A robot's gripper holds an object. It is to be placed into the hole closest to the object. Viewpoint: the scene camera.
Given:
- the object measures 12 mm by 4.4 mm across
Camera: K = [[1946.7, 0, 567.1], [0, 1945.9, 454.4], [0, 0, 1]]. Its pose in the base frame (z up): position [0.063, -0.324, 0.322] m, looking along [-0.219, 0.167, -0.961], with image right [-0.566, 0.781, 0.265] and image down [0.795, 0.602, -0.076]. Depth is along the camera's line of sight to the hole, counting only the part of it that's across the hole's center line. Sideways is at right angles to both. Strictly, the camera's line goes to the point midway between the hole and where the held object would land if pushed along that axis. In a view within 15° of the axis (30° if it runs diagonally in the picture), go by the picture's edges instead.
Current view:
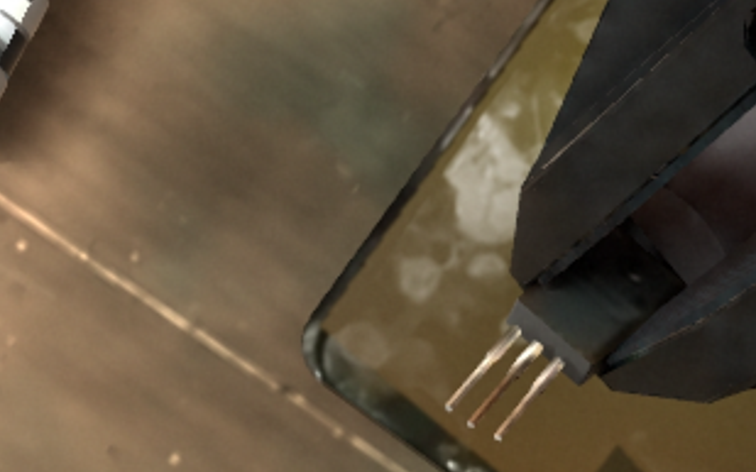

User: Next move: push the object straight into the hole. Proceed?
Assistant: Not yet. Twist the object 15 degrees clockwise, as seen from its rear end. Then push it straight in.

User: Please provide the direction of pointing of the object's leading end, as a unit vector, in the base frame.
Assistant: [-0.91, 0.21, -0.35]

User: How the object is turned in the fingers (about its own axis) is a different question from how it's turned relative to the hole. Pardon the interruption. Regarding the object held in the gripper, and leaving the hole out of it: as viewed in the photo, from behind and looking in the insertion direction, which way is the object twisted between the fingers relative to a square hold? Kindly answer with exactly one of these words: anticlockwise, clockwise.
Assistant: anticlockwise

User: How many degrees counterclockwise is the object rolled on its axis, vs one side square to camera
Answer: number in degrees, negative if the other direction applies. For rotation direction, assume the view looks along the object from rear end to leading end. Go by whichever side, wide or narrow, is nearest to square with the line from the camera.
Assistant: +10

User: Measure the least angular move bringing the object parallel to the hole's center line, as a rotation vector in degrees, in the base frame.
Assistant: [0, 0, 0]

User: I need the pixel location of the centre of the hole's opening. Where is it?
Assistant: (648, 262)

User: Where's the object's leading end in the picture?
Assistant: (643, 264)

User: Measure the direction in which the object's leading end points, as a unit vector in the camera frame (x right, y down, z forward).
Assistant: [0.58, -0.57, 0.57]

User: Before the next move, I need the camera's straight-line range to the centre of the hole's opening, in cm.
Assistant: 21.9 cm

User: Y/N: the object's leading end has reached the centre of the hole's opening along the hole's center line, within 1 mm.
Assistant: yes

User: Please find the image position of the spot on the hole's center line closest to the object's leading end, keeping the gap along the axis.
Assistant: (645, 265)

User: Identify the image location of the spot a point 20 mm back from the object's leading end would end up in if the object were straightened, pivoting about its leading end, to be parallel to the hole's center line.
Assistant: (538, 363)
